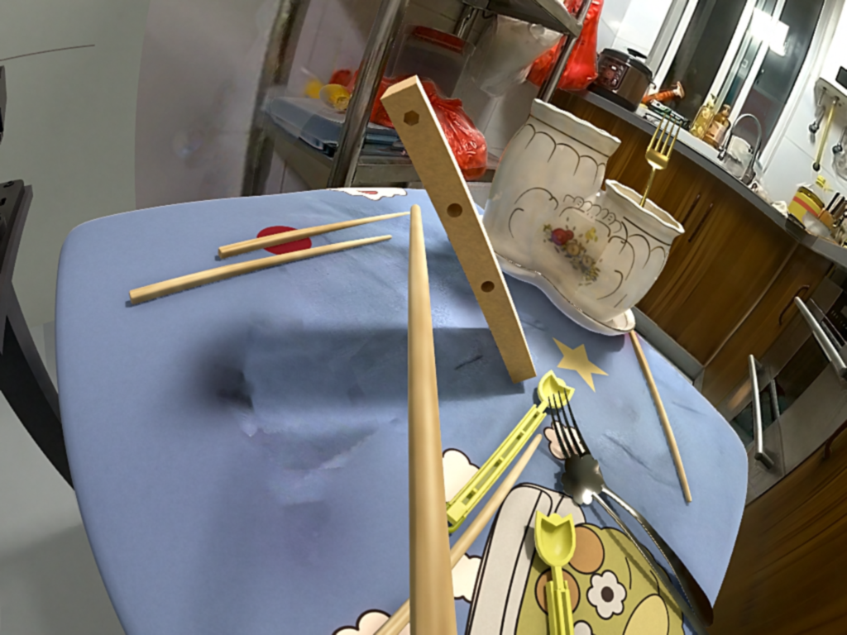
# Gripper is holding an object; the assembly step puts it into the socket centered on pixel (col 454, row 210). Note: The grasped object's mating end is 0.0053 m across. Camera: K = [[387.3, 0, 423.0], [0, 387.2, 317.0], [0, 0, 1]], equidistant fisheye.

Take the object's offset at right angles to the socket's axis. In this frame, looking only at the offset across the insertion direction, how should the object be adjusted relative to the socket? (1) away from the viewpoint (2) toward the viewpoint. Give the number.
1
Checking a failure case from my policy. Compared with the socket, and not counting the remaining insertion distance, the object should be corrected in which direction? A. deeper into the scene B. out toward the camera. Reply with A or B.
A
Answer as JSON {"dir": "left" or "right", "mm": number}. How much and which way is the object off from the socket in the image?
{"dir": "left", "mm": 16}
